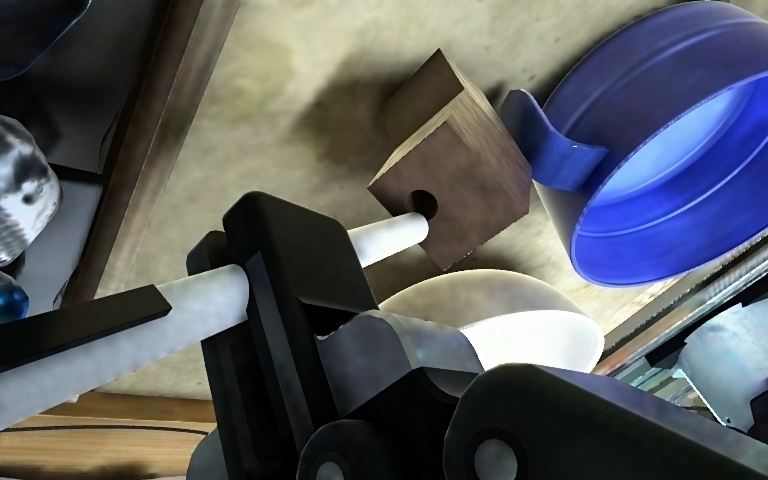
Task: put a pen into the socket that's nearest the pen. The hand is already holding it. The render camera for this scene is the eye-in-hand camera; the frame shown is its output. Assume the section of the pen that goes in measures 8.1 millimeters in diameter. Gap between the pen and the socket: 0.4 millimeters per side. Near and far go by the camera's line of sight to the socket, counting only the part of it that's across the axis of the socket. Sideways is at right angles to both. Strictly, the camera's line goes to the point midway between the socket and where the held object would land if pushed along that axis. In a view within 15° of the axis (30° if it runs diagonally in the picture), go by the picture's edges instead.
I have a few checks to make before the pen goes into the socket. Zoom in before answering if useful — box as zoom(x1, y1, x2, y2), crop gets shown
zoom(320, 150, 480, 310)
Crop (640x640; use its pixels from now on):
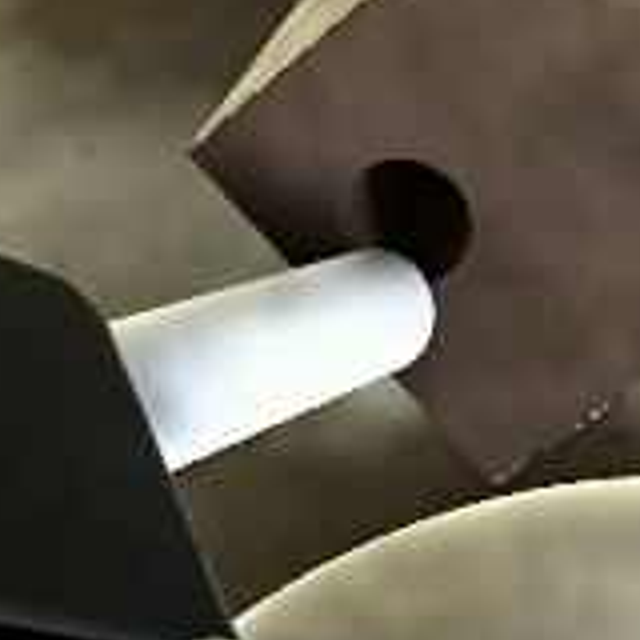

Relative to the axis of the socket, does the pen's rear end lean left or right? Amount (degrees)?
left, 14 deg

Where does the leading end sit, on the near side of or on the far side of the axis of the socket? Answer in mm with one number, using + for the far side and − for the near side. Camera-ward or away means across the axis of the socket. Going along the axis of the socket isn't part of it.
4.5

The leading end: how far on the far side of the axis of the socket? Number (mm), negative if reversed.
4.5

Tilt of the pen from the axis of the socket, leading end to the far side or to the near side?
far side

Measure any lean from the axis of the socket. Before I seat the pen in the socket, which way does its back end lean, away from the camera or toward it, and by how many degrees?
Toward the camera, by 13 degrees.
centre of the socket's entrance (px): (404, 223)
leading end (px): (381, 308)
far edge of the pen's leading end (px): (352, 360)
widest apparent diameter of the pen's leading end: 123 px
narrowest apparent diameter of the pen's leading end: 115 px
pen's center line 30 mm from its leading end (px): (196, 377)
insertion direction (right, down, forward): [0.25, -0.45, 0.86]
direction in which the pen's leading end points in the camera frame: [0.38, -0.14, 0.91]
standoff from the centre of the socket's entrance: 3.8 mm
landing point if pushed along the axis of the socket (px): (393, 284)
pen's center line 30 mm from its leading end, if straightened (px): (270, 543)
